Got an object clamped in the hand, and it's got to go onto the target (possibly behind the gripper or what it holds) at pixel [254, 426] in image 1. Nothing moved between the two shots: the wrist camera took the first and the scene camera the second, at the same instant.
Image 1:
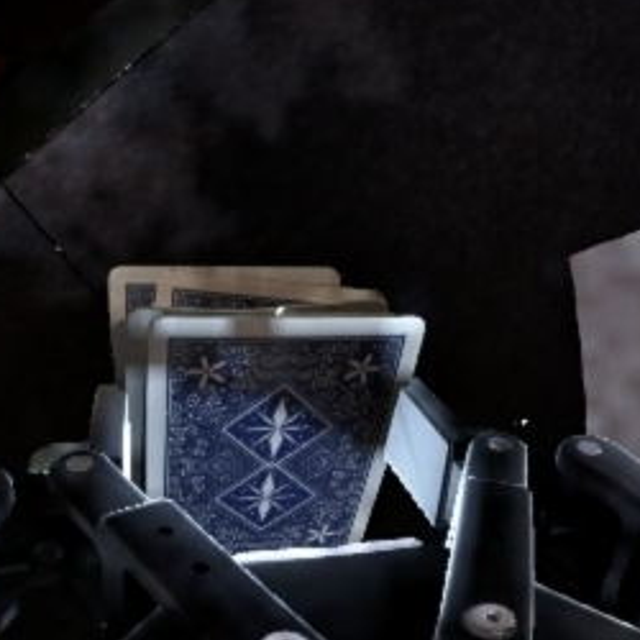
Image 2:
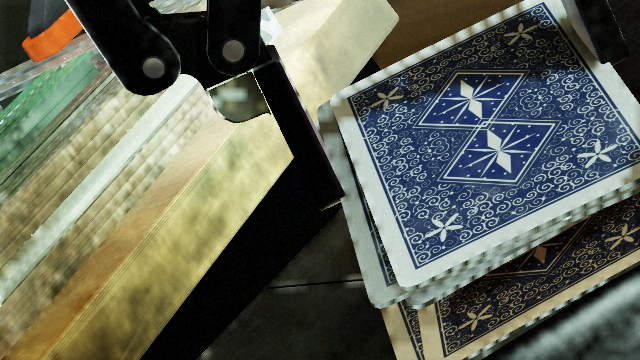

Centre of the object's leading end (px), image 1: (252, 451)
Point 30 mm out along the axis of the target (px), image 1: (259, 482)
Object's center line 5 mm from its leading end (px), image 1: (255, 465)
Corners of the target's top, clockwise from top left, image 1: (157, 267), (389, 291), (330, 551), (135, 535)
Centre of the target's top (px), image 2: (530, 224)
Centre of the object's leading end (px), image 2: (475, 148)
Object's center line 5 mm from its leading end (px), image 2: (467, 132)
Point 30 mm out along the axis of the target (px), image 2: (466, 121)
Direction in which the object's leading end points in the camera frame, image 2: [0.41, 0.75, 0.52]
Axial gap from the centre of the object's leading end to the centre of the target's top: 22 mm
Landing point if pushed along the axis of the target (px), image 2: (521, 222)
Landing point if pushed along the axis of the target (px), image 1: (249, 413)
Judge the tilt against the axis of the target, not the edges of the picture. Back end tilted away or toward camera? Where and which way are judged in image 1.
away
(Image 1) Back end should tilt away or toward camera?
toward
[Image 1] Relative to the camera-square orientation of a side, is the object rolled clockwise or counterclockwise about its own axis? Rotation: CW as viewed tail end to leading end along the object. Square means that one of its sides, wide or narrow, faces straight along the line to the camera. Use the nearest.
Clockwise
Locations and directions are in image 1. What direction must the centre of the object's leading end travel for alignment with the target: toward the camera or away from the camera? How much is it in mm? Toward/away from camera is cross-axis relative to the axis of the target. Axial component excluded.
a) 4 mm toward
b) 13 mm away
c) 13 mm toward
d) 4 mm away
d
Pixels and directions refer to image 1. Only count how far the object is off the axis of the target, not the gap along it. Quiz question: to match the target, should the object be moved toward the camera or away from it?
Away from it
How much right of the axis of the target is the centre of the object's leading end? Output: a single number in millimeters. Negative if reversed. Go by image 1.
-1
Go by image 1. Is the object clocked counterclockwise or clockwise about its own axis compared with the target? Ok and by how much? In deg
Counterclockwise, 5°
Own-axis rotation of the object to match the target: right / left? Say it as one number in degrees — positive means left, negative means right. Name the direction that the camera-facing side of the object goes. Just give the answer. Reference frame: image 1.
-5
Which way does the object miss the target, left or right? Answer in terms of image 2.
left
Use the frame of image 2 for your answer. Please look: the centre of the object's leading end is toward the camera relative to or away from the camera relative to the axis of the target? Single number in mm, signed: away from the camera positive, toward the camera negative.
+4
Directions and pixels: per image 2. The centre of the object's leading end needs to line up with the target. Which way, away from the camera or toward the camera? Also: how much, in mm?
Toward, 4 mm
